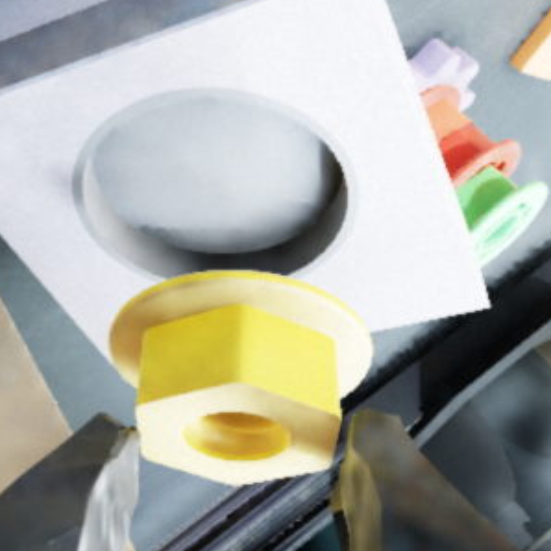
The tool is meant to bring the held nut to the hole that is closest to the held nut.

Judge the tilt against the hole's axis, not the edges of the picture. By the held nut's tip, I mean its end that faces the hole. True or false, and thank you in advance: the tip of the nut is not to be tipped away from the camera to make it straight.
False
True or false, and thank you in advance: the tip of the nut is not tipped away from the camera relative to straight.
True
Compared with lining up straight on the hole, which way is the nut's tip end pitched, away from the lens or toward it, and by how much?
Toward the lens, 4°
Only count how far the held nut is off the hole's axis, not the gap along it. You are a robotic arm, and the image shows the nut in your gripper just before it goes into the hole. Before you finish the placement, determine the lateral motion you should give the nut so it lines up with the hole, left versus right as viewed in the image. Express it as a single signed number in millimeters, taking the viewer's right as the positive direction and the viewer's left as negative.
-5 mm
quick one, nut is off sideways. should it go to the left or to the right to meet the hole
to the left
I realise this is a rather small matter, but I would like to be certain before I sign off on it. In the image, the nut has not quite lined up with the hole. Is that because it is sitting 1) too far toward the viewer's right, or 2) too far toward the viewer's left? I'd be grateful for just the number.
1
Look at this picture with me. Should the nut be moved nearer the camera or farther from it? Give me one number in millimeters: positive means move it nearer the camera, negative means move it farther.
+4 mm
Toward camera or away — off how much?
4 mm away from the camera.
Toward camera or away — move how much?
4 mm toward the camera.
